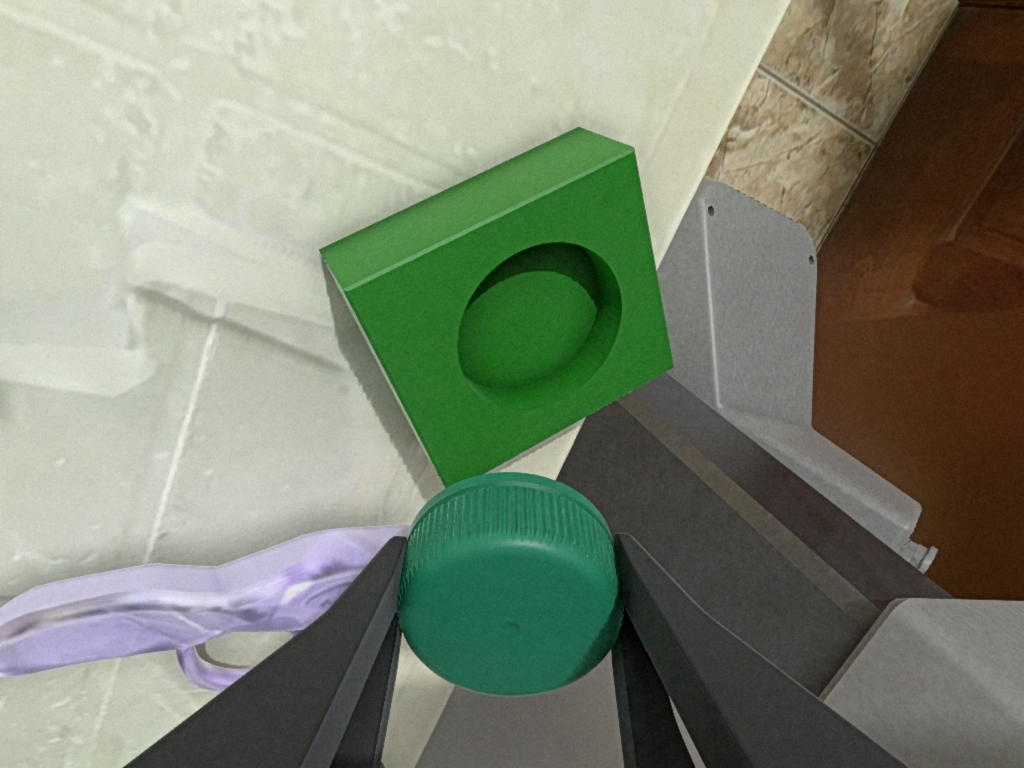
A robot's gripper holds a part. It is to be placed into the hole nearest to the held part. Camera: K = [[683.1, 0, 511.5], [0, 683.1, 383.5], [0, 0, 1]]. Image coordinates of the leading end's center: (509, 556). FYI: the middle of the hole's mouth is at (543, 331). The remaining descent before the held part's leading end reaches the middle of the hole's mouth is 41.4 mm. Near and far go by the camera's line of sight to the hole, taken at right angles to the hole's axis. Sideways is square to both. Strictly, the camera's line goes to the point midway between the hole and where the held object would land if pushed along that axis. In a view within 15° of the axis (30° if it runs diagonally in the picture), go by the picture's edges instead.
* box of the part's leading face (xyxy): [406, 471, 613, 629]

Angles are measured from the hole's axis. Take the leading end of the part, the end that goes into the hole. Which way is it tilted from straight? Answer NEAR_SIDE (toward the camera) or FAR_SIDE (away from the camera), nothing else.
FAR_SIDE

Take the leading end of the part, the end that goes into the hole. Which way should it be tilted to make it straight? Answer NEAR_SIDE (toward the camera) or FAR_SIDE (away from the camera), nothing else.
NEAR_SIDE
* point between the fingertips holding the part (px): (509, 558)
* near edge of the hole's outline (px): (498, 264)
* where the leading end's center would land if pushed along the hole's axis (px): (443, 447)
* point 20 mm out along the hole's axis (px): (583, 367)

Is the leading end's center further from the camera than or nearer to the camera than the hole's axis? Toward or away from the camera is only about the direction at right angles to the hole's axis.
further

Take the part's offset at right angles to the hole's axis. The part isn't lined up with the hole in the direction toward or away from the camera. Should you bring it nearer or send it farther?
Nearer
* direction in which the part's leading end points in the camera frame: [0.01, -0.48, 0.88]

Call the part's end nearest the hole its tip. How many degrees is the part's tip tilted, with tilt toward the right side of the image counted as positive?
19°

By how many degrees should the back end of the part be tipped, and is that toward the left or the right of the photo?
19°, toward the right.
